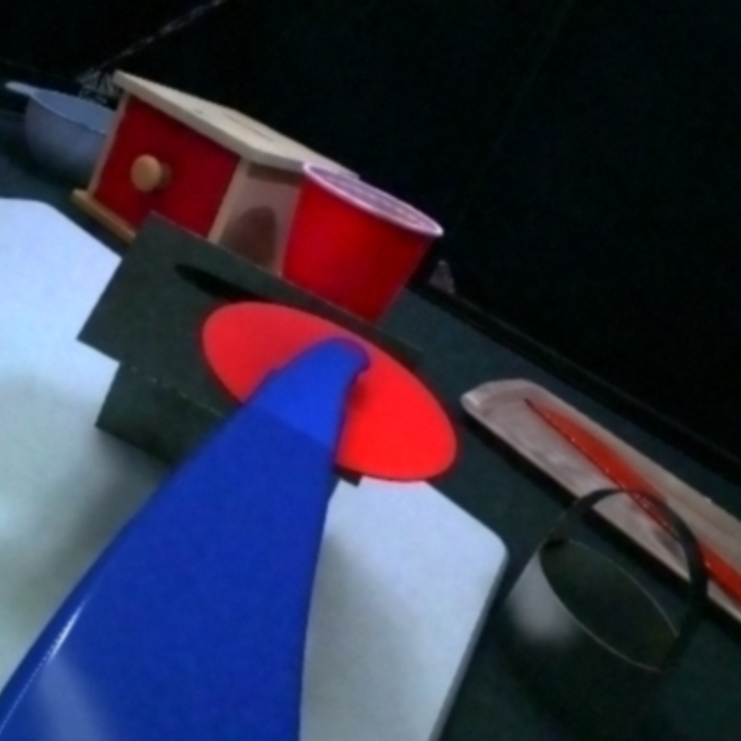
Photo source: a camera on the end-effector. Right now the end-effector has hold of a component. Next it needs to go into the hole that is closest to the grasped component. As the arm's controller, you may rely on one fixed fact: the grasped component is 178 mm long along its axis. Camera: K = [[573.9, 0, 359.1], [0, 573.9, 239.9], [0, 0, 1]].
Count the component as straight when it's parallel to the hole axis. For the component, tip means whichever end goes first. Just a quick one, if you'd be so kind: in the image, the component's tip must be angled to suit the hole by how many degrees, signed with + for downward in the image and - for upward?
+20°
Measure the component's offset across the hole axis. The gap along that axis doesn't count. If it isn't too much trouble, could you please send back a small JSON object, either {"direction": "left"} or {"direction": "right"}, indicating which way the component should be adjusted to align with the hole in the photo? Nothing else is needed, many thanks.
{"direction": "left"}
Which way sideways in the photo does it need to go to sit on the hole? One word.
left
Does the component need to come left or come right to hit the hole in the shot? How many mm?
Left, 21.4 mm
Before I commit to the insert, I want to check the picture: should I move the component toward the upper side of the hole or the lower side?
Move it toward the upper side in the picture.
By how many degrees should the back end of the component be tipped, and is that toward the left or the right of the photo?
5°, toward the right.
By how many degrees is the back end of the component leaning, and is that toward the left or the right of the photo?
5°, toward the left.
